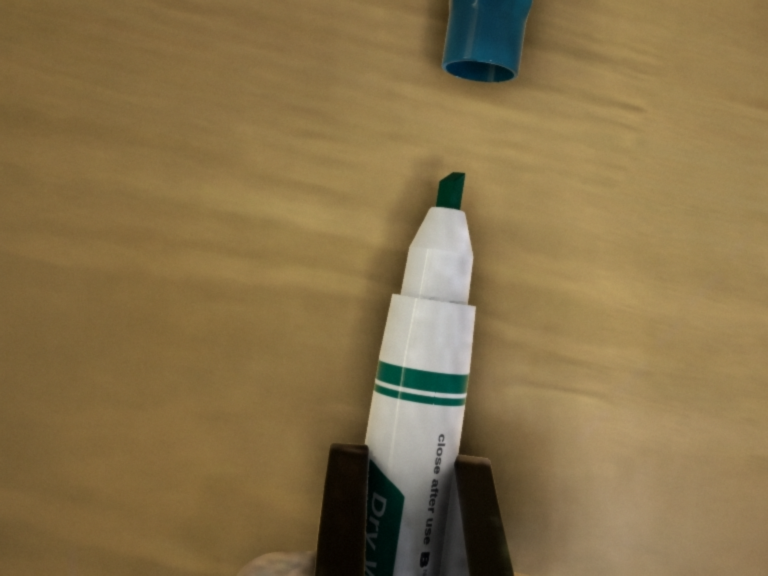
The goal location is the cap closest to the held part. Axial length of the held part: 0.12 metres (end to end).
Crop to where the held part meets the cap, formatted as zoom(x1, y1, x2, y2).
zoom(280, 0, 590, 310)
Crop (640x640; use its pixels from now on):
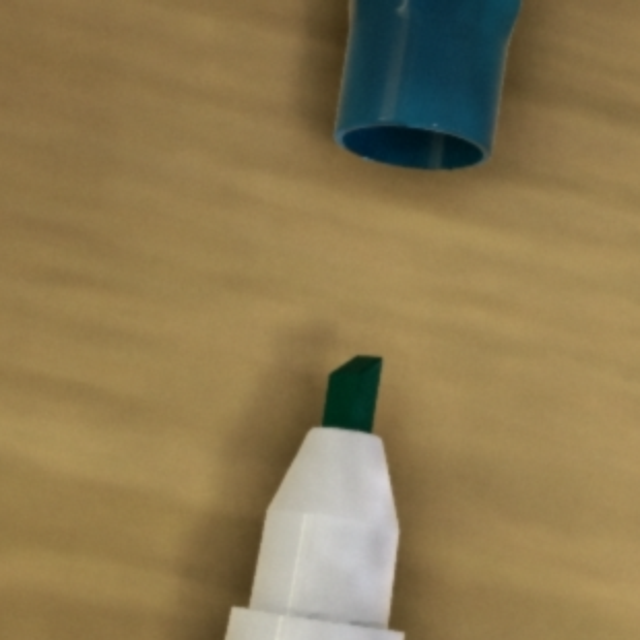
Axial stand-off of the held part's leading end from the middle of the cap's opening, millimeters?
19.5 mm
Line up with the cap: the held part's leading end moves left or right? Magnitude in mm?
right, 1.7 mm
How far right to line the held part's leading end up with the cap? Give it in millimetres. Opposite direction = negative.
1.7
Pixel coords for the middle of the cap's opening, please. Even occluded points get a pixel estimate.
[412, 148]
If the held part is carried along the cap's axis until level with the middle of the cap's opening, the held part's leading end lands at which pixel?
[394, 139]
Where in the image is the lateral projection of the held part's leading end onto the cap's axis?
[381, 358]
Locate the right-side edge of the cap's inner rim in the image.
[483, 156]
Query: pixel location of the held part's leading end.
[363, 352]
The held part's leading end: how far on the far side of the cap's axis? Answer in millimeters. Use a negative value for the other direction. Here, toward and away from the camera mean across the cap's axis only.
-2.2
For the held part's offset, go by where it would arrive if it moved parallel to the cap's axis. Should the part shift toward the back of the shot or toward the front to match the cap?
Toward the back
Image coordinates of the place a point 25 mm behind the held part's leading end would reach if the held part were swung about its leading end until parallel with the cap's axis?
[323, 625]
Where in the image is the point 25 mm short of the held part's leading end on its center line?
[321, 625]
